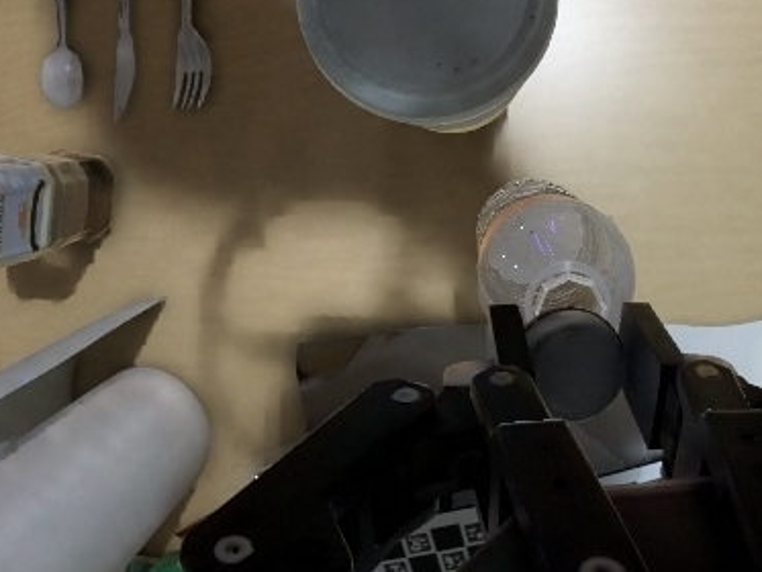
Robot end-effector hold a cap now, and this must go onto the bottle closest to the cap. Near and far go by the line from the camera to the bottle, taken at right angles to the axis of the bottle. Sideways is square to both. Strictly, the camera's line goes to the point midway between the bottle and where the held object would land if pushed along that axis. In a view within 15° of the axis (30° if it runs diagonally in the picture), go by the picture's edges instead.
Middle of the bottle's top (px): (571, 311)
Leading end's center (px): (567, 362)
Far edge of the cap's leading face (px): (589, 411)
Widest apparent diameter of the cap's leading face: 115 px
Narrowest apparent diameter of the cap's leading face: 109 px
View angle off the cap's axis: 16.7°
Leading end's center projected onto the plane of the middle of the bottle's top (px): (546, 308)
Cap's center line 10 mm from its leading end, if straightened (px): (572, 375)
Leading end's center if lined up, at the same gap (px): (599, 365)
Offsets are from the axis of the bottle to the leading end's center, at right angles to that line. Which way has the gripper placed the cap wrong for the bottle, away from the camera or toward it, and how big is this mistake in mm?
Toward the camera, 4.4 mm.
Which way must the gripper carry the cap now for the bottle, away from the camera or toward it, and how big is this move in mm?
Away from the camera, 4.4 mm.
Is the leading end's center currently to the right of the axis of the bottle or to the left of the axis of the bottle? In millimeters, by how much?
Left, 7.3 mm
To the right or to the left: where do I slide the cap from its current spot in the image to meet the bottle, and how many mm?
To the right, 7.3 mm
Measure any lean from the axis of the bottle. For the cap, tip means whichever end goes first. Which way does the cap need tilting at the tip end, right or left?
Right
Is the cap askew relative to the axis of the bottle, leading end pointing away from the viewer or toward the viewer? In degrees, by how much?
Away, 4.0°
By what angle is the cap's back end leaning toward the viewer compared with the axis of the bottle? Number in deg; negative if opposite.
4.0
